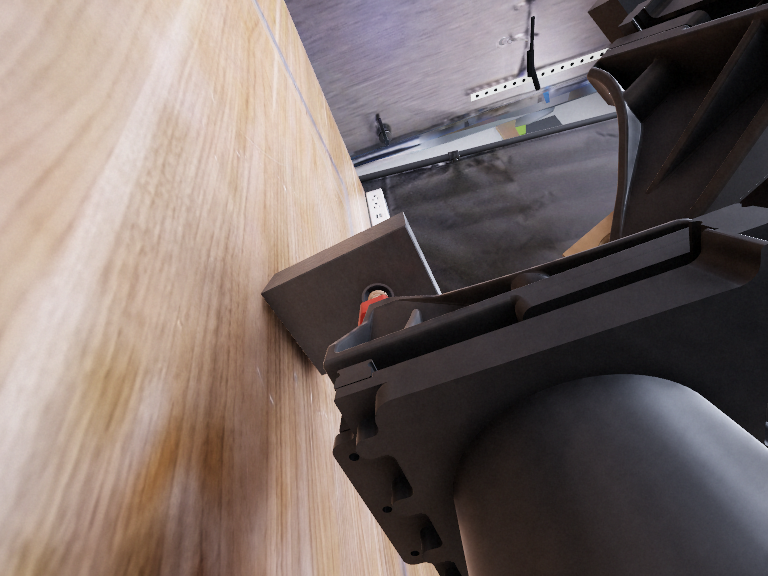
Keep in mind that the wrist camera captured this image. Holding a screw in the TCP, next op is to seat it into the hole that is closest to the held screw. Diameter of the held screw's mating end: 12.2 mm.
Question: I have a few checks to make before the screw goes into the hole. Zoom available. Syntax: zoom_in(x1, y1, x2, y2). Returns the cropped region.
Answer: zoom_in(320, 250, 420, 350)
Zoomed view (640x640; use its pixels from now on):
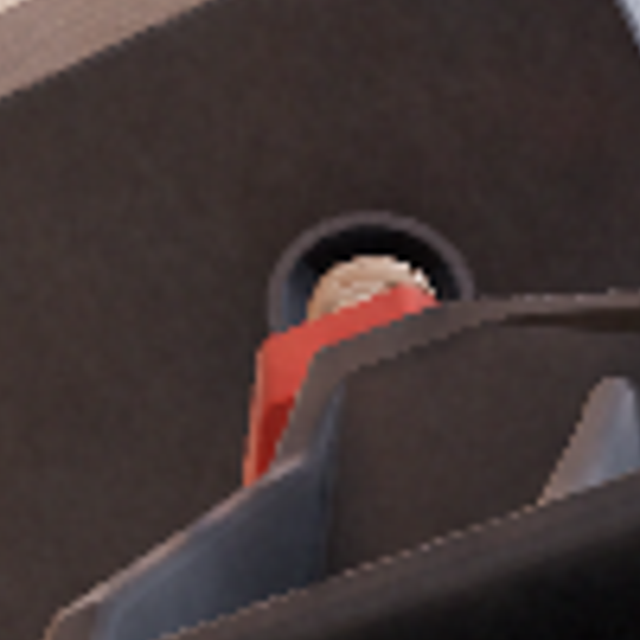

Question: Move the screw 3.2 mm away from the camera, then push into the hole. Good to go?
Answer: No. Tilt the screw's tail end 4 degrees left and 3 degrees away from the camera, pivoting on its leading end. Then make that move, and push it straight in.

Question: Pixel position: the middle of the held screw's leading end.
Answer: (371, 311)

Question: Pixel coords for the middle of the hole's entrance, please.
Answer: (371, 306)

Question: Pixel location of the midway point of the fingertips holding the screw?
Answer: (444, 452)

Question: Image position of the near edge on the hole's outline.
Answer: (374, 225)

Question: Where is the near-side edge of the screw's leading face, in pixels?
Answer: (372, 252)

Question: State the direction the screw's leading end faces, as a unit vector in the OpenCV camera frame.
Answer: [-0.08, -0.40, 0.91]

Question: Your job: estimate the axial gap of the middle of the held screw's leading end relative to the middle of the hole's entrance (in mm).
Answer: 6.9 mm

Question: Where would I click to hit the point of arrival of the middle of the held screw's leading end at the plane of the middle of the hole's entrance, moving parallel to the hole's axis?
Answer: (372, 277)

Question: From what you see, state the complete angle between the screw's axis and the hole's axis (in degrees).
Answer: 5 degrees
